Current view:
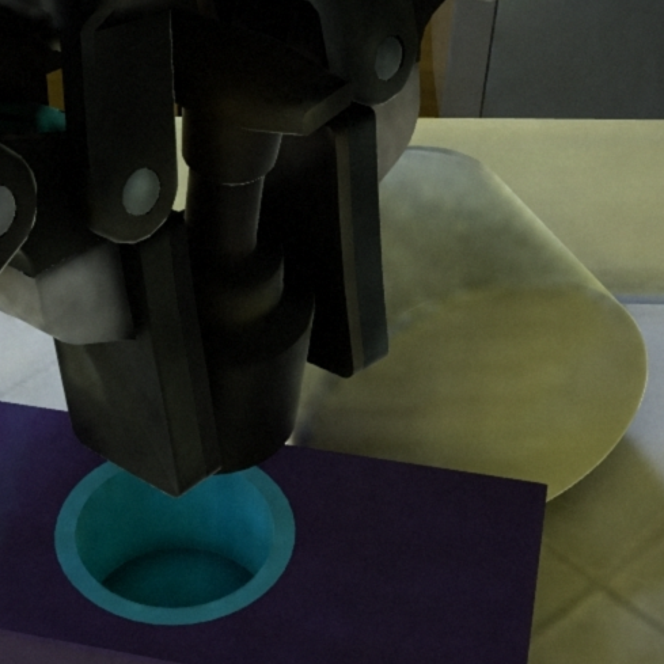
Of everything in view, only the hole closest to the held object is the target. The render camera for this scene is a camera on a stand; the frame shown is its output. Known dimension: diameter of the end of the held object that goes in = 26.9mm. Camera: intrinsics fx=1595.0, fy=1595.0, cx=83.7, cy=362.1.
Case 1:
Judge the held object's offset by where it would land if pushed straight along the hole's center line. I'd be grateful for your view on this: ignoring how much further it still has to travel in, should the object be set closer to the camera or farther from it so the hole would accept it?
farther
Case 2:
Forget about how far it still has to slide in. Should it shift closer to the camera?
No
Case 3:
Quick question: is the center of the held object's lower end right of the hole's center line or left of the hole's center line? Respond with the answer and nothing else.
Right
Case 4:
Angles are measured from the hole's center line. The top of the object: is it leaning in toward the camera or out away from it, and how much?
In toward the camera, 5 degrees
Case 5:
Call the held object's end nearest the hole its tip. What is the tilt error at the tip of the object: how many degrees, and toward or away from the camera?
5° away from the camera
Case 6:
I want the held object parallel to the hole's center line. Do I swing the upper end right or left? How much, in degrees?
7 degrees left
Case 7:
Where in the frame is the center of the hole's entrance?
(174, 529)
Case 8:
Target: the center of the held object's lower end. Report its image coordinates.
(199, 400)
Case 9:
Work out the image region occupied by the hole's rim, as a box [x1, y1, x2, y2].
[75, 458, 273, 607]
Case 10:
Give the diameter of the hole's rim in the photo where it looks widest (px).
199
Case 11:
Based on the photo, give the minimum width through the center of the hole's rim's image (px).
149
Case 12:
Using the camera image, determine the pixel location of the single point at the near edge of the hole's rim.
(177, 608)
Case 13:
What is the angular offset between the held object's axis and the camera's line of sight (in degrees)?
42
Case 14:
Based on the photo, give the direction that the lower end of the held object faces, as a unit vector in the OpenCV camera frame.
[-0.05, 0.68, 0.73]
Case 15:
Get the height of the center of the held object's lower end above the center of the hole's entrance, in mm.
28
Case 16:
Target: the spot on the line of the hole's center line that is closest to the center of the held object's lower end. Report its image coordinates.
(166, 390)
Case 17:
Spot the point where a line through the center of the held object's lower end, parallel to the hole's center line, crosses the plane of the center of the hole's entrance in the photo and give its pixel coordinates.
(204, 540)
